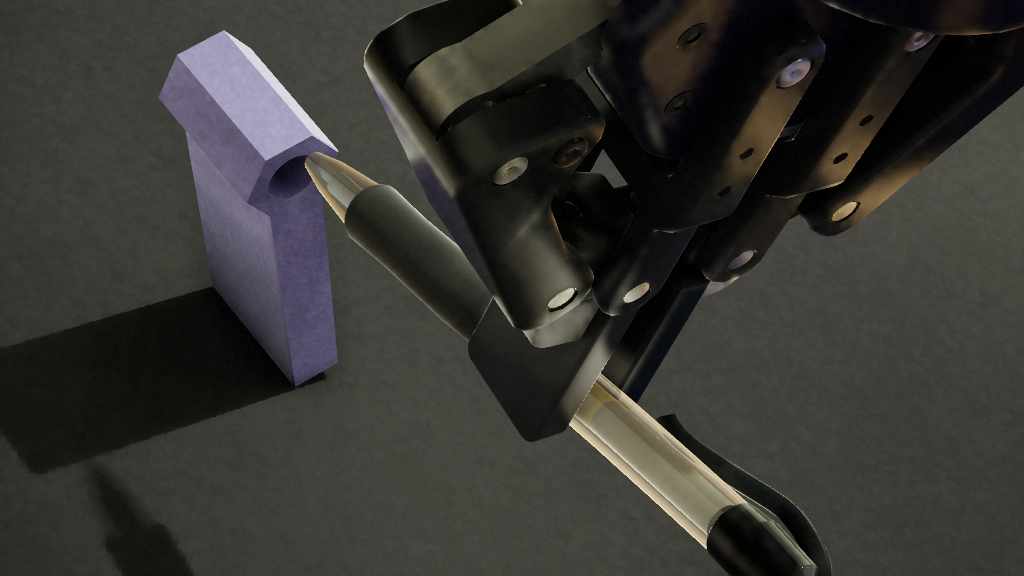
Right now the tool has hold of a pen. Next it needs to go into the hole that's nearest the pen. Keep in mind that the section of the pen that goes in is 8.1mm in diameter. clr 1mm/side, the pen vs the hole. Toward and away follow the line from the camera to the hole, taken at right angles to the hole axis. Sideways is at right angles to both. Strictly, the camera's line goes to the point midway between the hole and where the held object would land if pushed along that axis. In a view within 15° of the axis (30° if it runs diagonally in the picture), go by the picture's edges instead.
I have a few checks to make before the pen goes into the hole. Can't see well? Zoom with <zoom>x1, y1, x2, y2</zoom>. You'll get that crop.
<zoom>220, 40, 490, 310</zoom>
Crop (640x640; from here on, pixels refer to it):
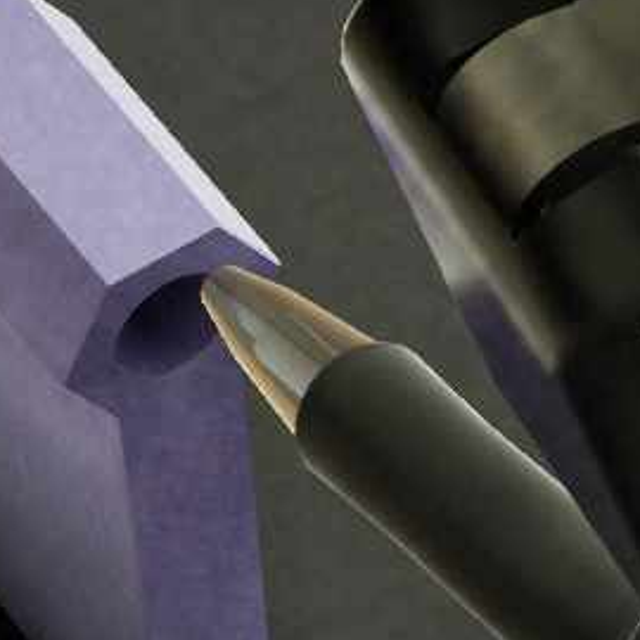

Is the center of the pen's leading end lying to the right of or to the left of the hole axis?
right

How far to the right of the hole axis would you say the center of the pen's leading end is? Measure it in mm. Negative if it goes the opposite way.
4.6

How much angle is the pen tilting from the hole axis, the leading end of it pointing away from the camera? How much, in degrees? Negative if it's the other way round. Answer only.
7.3

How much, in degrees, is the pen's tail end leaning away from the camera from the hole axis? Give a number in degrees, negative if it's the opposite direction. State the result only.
-7.3

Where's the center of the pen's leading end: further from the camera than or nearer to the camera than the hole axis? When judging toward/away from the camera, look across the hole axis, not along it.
nearer

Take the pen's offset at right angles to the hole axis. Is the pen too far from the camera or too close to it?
Too close to the camera, by 1.5 mm.

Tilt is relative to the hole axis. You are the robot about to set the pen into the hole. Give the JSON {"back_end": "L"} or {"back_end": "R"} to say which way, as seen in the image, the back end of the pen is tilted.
{"back_end": "R"}
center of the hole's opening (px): [172, 325]
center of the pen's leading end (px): [220, 285]
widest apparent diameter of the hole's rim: 138 px
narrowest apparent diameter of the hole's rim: 76 px
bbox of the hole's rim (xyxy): [114, 272, 230, 378]
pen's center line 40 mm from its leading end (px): [541, 566]
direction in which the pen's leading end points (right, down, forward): [-0.60, -0.52, 0.60]
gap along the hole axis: 1.1 mm
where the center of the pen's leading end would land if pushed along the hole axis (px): [212, 276]
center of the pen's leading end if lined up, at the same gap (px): [180, 334]
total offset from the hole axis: 4.9 mm
